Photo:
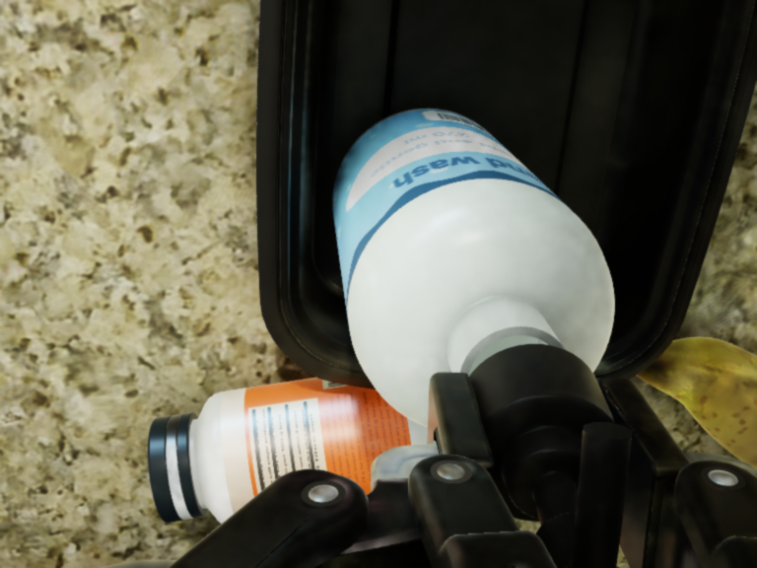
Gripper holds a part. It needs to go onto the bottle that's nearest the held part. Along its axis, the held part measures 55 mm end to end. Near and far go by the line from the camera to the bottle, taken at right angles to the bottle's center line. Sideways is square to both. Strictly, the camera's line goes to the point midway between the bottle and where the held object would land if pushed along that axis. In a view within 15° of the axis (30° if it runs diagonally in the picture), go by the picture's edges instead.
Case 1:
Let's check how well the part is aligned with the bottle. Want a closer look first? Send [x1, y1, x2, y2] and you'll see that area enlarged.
[370, 228, 710, 568]
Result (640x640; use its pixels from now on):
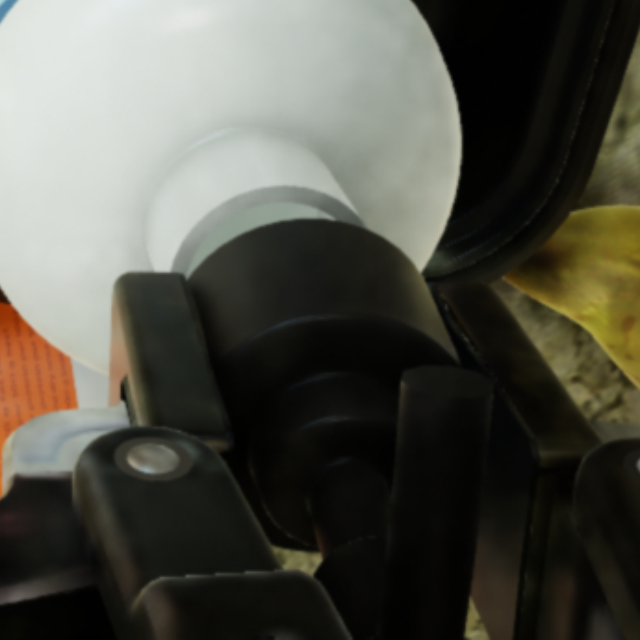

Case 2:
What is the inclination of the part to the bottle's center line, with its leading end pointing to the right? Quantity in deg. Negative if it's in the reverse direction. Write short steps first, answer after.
Leading end at (300, 330)
30 mm back along its center line: (355, 519)
If it were straight, that would be at (388, 496)
The difference has a component of 40.2 px to the left
At about 11.46 px/mm, that's 40.2 / 11.46 = 3.5 mm
Its rear end leans asin(3.5 / 30) = 7° that way, so its leading end points to the right
Final answer: 7

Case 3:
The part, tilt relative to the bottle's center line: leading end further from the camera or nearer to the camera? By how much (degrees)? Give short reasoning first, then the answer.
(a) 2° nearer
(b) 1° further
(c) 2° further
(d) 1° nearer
If it were straight, the part would be seen about 32° from end-on
It's seen about 34° from end-on
Its rear end leans 34 - 32 = 2° further from the camera, so its leading end points nearer to the camera
Final answer: a

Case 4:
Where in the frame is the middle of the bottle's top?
(274, 284)

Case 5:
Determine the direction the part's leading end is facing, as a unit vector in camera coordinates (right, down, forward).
[0.00, -0.42, 0.91]

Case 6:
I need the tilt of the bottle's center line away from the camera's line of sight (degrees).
30°

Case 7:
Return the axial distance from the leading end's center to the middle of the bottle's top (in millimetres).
11.4 mm

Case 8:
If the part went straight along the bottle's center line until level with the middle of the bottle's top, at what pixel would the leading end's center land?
(273, 281)
